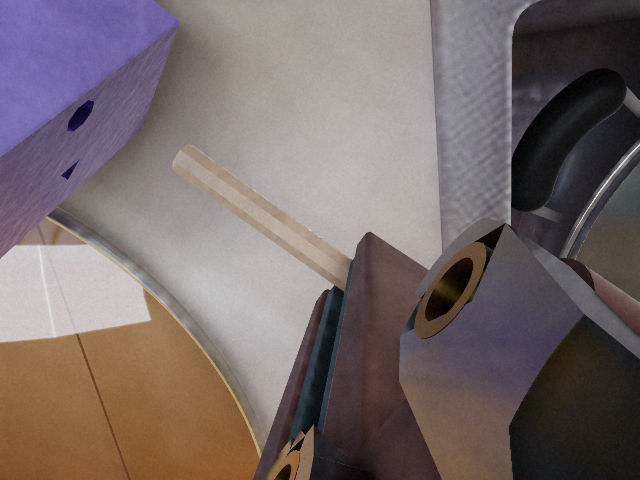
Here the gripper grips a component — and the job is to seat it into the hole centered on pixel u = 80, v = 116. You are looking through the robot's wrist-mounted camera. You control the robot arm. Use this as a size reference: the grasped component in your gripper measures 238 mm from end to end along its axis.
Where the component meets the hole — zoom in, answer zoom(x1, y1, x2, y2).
zoom(40, 0, 350, 310)
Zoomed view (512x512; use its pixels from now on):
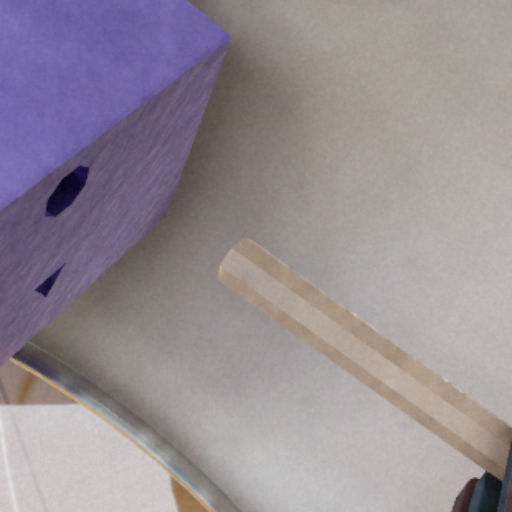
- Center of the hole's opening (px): x=67, y=191
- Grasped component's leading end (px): x=234, y=259
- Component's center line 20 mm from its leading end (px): x=364, y=351
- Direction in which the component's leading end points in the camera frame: [-0.81, -0.58, 0.04]
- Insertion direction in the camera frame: [-0.79, -0.59, -0.18]

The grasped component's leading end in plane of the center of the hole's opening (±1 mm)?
No
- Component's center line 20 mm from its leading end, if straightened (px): x=364, y=355
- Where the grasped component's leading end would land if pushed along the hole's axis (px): x=65, y=133

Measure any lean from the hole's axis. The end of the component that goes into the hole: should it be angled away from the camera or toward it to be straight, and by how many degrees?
Toward the camera, 13.1°

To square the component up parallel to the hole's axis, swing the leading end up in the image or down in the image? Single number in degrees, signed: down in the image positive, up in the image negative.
-0.5

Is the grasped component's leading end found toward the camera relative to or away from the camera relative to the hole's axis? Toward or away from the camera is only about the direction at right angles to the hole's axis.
Toward

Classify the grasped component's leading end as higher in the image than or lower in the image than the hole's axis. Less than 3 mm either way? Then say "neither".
Higher
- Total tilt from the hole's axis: 13.1 degrees
